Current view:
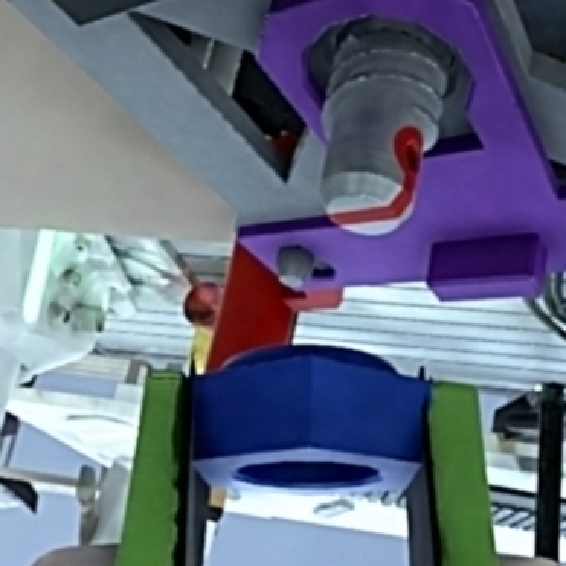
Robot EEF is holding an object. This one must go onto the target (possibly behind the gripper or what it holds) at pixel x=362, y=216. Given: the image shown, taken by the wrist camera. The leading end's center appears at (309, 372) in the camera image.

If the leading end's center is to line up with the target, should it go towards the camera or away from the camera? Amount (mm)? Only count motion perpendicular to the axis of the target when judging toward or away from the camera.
3 mm away

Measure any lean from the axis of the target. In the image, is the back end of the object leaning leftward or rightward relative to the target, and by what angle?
Rightward, 10°

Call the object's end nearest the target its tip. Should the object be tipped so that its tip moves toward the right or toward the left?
Its tip should move toward the right.

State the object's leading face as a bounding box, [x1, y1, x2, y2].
[216, 340, 401, 398]

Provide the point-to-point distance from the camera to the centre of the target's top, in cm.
13.4 cm

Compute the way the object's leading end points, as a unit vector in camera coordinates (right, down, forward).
[0.00, -0.97, 0.25]

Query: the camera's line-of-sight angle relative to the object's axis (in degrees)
72

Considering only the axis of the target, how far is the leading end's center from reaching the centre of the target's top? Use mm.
29 mm

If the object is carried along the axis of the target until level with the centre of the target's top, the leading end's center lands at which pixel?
(343, 203)

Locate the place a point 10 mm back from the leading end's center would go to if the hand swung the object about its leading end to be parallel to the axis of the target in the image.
(297, 435)
